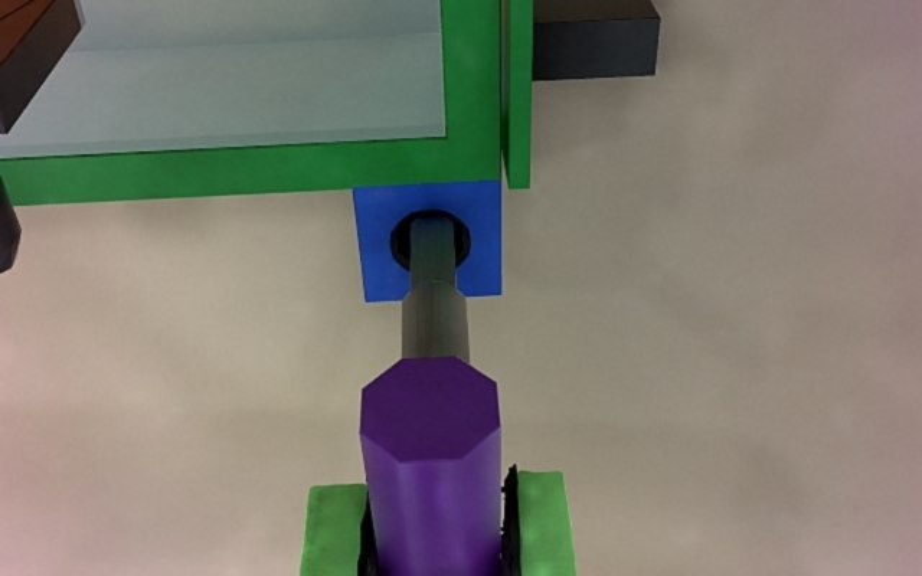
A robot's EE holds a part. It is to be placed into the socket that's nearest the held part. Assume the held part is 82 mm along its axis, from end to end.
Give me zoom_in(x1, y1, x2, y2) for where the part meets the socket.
zoom_in(290, 90, 560, 360)
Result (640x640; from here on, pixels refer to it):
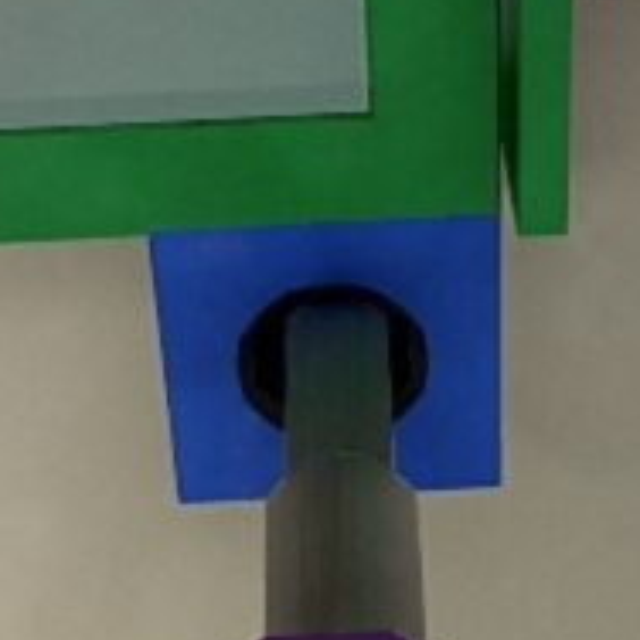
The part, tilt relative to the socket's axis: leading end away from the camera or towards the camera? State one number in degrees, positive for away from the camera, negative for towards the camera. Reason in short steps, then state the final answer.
Leading end at (337, 332)
30 mm back along its center line: (344, 594)
If it were straight, that would be at (347, 570)
The difference has a component of 24.2 px away from the camera
At about 10.86 px/mm, that's 24.2 / 10.86 = 2.2 mm
Its rear end leans asin(2.2 / 30) = 4° that way, so its leading end points towards the camera
Answer: -4
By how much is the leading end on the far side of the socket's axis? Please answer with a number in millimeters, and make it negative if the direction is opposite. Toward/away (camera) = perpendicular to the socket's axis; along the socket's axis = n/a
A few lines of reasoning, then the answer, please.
Leading end at (337, 332), socket at (332, 364)
Gap along the axis ≈ 1.8 mm
Pushed straight in, it lands at (336, 319)
Its miss has a component of 44.8 px towards the camera
Scale that way ≈ 10.11 px/mm
Offset = 44.8 / 10.11 = 4.4 mm
Answer: -4.4
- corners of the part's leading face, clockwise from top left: (291, 299), (378, 295), (381, 363), (296, 367)
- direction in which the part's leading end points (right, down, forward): [-0.04, -0.66, 0.75]
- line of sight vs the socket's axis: 35 degrees
